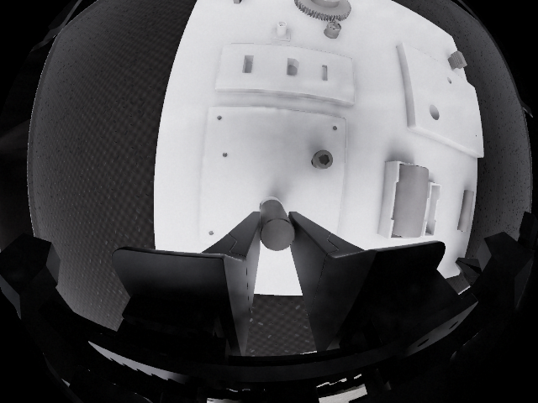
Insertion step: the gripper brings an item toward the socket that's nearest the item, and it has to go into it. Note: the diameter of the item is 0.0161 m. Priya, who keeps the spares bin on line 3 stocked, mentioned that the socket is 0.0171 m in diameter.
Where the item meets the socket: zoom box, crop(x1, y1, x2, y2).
crop(220, 160, 320, 260)
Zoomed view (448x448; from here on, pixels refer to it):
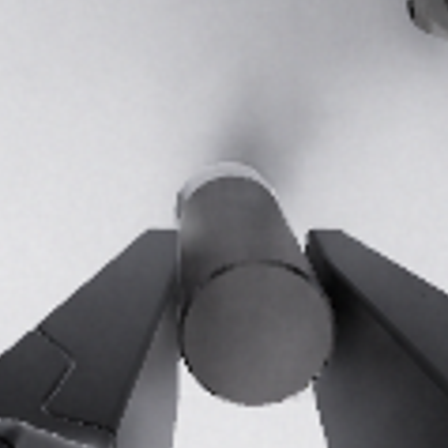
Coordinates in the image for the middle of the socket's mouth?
[226, 213]
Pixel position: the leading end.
[231, 225]
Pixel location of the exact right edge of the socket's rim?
[278, 213]
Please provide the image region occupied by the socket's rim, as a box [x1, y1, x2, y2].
[175, 162, 277, 264]
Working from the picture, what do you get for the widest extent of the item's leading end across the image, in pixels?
104 px
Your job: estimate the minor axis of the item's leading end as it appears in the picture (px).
100 px
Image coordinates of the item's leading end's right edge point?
[282, 225]
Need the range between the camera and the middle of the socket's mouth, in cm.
14.5 cm
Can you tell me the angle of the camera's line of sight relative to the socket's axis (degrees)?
8 degrees
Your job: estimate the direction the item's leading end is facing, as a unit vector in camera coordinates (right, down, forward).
[-0.04, -0.18, 0.98]
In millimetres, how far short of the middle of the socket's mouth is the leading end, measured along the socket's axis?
Hard to tell from nearly end-on: roughly 2 to 17 mm. A side view would help.
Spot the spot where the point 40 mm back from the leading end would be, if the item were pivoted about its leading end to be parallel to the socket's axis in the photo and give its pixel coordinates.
[242, 282]
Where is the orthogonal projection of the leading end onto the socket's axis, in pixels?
[228, 223]
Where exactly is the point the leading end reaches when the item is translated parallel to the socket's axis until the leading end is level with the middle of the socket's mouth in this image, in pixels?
[229, 216]
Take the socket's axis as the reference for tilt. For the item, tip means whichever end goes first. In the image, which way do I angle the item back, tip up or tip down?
Tip down
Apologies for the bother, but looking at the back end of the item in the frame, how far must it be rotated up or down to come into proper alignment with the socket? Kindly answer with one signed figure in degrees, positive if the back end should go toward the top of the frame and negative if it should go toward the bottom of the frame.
+4°
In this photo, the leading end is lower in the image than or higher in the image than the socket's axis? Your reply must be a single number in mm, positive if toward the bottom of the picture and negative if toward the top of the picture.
0.4
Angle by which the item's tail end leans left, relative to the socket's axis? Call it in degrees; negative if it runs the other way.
-1
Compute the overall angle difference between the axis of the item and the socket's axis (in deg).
4 degrees
